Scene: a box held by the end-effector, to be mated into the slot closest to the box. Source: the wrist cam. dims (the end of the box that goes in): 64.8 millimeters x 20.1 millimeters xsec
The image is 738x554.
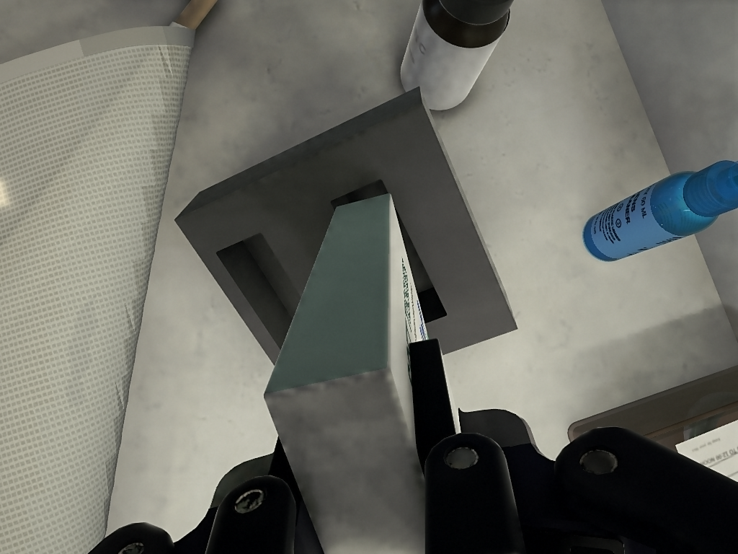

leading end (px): [386, 282]
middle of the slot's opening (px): [391, 261]
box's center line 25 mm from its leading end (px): [385, 310]
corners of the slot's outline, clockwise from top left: [329, 201], [381, 178], [447, 315], [400, 332]
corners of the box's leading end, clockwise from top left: [335, 206], [390, 192], [432, 352], [382, 363]
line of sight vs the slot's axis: 27.2°
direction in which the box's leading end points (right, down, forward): [0.04, -0.36, 0.93]
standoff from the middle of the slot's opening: 21.7 mm
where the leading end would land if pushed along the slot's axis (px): [387, 256]
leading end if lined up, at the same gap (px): [390, 287]

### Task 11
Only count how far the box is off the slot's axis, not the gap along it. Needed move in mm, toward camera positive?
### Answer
-2.1 mm

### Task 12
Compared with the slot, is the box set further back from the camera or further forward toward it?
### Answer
Further forward

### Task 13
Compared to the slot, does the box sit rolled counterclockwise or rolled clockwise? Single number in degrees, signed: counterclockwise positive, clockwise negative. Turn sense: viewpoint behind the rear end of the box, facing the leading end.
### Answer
-10.2

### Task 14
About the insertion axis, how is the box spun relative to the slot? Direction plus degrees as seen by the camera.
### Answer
CW 10.2°

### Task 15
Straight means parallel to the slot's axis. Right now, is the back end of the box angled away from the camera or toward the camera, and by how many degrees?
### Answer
Toward the camera, 7.9 degrees
